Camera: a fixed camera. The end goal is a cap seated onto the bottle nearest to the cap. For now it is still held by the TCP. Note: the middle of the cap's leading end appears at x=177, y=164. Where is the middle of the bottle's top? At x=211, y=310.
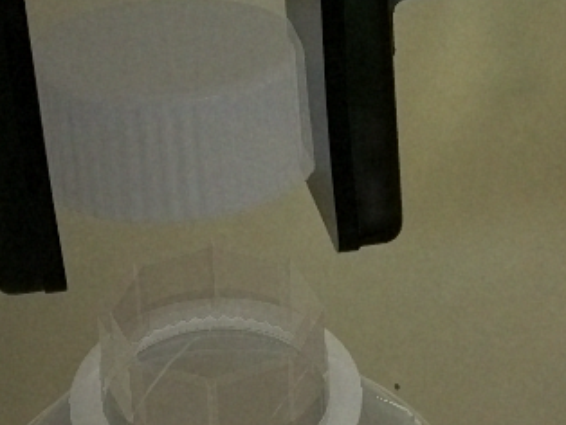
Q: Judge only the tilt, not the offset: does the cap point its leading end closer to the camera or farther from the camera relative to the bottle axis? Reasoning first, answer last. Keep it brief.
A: If it were straight, the cap would be seen about 51° from end-on
It's seen about 66° from end-on
Its tail end leans 66 - 51 = 15° farther from the camera, so its leading end points closer to the camera
So: Closer
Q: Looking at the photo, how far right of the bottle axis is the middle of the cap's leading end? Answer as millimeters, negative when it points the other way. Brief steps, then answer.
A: Leading end at x=177, y=164, bottle at x=211, y=310
Gap along the axis ≈ 16.0 mm
Pushed straight on, it lands at x=186, y=278
Its miss has a component of 23.4 px left
Scale that way ≈ 9.4 px/mm
Offset = 23.4 / 9.4 = 2.5 mm
So: -2.5
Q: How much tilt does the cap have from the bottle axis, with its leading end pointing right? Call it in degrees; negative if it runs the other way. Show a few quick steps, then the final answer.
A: Leading end at x=177, y=164
10 mm back along its center line: x=169, y=75
If it were straight, that would be at x=172, y=87
The difference has a component of 2.7 px left
At about 10.0 px/mm, that's 2.7 / 10.0 = 0.3 mm
Its tail end leans asin(0.3 / 10) = 2° that way, so its leading end points right
So: 2
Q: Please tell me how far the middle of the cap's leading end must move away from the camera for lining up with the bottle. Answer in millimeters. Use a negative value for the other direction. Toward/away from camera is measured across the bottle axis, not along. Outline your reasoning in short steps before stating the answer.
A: Leading end at x=177, y=164, bottle at x=211, y=310
Gap along the axis ≈ 16.0 mm
Pushed straight on, it lands at x=186, y=278
Its miss has a component of 33.6 px farther from the camera
Scale that way ≈ 6.17 px/mm
Offset = 33.6 / 6.17 = 5.4 mm
So: -5.4
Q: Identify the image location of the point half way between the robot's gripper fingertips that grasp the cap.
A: x=190, y=226
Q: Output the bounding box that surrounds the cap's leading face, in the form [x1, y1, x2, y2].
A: [34, 108, 317, 225]
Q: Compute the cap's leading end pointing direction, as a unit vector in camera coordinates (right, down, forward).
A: [-0.01, 0.87, 0.49]
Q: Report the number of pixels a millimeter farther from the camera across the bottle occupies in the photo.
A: 6.3
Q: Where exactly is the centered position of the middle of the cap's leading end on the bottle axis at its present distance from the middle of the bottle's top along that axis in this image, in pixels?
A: x=204, y=196
